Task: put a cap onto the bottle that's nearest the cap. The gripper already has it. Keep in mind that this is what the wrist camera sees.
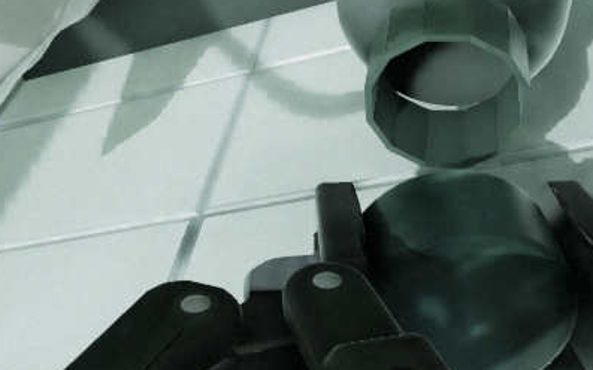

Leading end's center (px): (446, 245)
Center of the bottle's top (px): (445, 105)
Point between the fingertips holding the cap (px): (441, 224)
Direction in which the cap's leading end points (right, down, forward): [-0.01, -0.46, 0.89]
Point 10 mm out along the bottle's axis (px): (444, 134)
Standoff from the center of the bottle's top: 21.7 mm
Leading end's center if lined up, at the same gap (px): (443, 173)
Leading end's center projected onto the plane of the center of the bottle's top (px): (448, 174)
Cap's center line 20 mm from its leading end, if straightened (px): (445, 325)
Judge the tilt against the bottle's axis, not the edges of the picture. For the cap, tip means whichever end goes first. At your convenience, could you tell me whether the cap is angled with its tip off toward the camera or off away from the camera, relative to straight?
Away
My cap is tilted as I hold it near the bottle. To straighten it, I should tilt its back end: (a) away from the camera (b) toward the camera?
a
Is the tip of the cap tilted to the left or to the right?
The tip is tilted to the left.
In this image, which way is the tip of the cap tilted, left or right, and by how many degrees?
Left, 10.8 degrees
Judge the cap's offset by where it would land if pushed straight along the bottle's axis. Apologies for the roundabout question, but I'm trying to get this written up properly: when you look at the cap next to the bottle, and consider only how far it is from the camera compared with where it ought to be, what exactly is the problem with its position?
It's too far from the camera
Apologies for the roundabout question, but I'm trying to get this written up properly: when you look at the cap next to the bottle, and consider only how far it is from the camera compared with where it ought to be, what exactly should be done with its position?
Move it closer to the camera
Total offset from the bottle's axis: 17.9 mm
